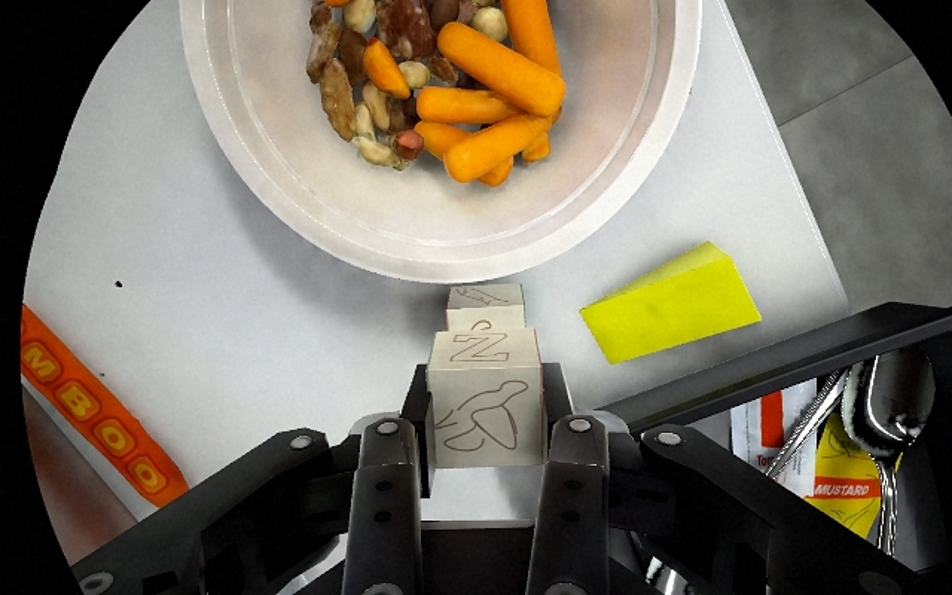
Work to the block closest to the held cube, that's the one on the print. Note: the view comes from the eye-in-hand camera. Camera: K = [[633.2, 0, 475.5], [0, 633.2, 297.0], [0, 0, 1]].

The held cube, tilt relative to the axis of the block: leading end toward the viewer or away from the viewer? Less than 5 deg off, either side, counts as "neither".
neither
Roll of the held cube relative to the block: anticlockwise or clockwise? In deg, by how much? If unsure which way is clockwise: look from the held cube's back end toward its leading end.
Clockwise, 0.7 deg
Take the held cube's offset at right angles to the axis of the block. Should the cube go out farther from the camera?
Yes
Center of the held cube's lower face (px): (487, 373)
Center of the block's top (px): (487, 342)
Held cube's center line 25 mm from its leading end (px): (486, 411)
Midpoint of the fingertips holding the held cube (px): (487, 393)
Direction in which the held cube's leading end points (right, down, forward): [0.02, -0.30, 0.95]
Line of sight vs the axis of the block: 22.0 deg
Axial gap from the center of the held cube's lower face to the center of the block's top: 48.5 mm
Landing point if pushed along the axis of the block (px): (487, 320)
